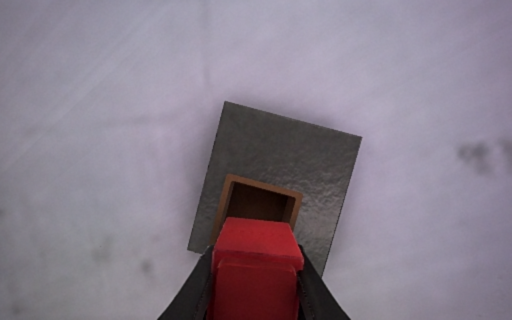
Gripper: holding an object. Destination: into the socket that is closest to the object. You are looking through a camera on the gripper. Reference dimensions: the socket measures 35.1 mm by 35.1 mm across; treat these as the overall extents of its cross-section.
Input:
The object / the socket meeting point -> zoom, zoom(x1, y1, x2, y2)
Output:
zoom(140, 120, 340, 320)
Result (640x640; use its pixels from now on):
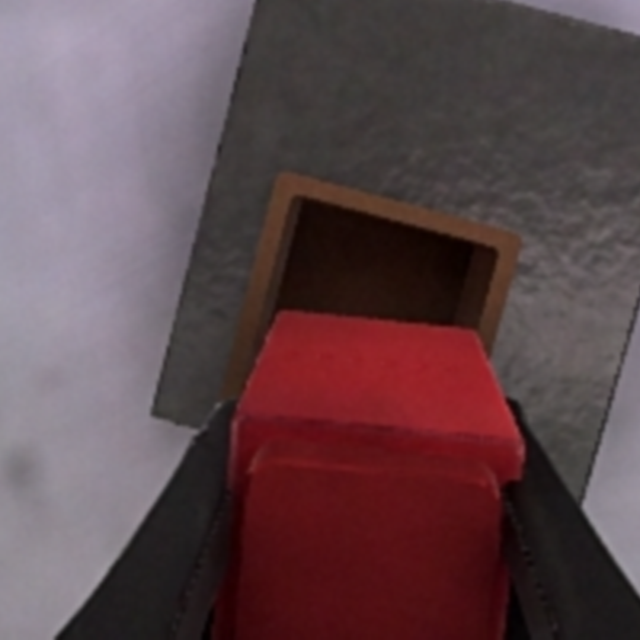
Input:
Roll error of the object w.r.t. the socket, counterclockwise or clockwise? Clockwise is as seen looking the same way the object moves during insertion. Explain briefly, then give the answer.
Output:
Across its leading end, its midline runs from (267, 408) to (467, 428)
Matched to the socket, that would run from (269, 392) to (464, 443)
So it's rolled about 9° counterclockwise
Answer: Counterclockwise
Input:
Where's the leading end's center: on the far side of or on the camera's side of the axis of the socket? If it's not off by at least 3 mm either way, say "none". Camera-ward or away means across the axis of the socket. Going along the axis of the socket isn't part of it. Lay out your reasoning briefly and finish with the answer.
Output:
Leading end at (367, 418), socket at (368, 323)
Gap along the axis ≈ 6.0 mm
Pushed straight in, it lands at (368, 402)
Its miss has a component of 78.8 px away from the camera
Scale that way ≈ 5.97 px/mm
Offset = 78.8 / 5.97 = 13.2 mm
Answer: Far side
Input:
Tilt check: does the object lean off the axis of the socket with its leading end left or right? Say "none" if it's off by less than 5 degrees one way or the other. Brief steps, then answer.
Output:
Leading end at (367, 418)
30 mm back along its center line: (365, 532)
If it were straight, that would be at (360, 532)
The difference has a component of 5.3 px right
At about 8.61 px/mm, that's 5.3 / 8.61 = 0.6 mm
Its rear end leans asin(0.6 / 30) = 1° that way, so its leading end points left
Answer: none
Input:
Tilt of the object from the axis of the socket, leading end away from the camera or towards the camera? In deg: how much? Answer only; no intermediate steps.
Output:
0 degrees
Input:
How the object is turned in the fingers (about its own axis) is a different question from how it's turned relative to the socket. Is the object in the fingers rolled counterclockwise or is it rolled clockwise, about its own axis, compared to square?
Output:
Clockwise
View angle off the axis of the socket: 18 degrees
